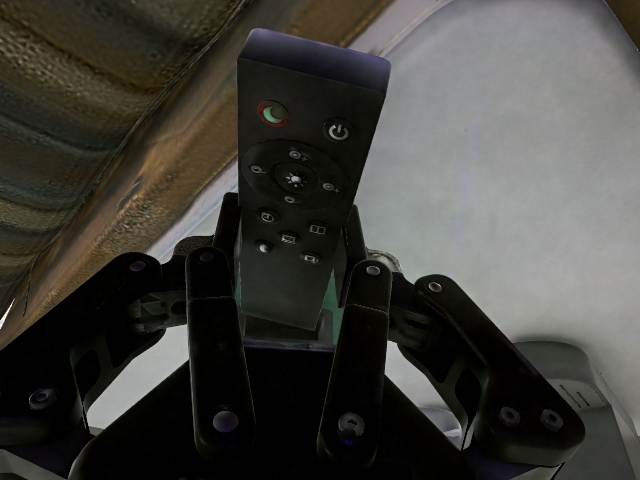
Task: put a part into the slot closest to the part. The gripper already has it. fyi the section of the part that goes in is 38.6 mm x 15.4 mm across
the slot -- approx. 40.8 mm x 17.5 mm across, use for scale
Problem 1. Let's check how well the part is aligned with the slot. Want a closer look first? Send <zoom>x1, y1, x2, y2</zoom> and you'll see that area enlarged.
<zoom>60, 90, 390, 420</zoom>
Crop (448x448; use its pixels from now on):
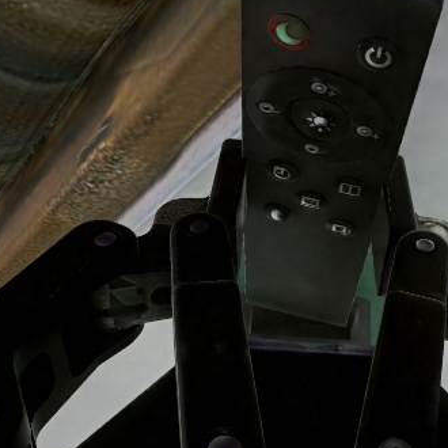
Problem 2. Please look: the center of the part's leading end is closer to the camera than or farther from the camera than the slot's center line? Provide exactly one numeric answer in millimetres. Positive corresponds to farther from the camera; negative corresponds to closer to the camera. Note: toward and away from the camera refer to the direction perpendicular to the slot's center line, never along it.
+6.5
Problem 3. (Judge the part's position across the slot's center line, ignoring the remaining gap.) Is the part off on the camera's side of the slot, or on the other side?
the other side
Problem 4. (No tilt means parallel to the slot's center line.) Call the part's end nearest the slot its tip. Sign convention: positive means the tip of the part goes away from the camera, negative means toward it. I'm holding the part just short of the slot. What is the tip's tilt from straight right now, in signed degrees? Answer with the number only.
3.0
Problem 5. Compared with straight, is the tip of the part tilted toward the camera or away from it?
The tip is tilted 3.0° away from the camera.
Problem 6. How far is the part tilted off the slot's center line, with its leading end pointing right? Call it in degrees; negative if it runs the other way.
+0.2
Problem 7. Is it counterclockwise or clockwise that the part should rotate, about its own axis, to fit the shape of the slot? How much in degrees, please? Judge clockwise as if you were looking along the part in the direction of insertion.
Counterclockwise, 11.1°
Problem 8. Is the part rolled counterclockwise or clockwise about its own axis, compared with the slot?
Clockwise
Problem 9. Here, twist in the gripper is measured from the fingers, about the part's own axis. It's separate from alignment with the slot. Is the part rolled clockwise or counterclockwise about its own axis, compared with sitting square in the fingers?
Clockwise
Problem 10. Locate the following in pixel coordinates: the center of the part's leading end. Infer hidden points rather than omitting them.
[300, 298]
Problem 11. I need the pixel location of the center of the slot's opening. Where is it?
[305, 315]
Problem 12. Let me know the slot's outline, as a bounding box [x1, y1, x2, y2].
[248, 291, 359, 340]
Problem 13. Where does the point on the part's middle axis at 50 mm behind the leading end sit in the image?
[310, 230]
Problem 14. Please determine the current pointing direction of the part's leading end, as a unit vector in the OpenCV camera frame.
[-0.13, 0.55, 0.83]
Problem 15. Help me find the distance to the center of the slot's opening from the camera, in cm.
24.9 cm
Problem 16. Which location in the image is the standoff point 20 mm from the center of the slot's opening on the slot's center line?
[309, 290]
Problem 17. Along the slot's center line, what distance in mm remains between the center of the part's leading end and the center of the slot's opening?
1.0 mm
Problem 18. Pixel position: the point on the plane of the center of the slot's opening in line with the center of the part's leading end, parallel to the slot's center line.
[300, 299]
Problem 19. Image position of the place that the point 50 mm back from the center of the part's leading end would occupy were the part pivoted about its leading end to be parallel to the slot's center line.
[311, 223]
